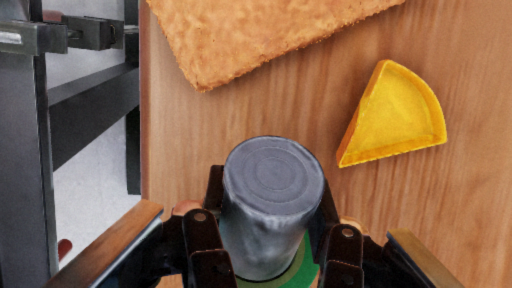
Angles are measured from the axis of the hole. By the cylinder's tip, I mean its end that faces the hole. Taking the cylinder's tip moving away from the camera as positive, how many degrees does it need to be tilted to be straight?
2°
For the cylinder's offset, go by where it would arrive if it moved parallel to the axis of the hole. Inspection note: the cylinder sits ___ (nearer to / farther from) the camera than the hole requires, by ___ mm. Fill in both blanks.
Nearer to, 3 mm
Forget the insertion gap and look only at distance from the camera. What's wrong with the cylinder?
Too close to the camera.
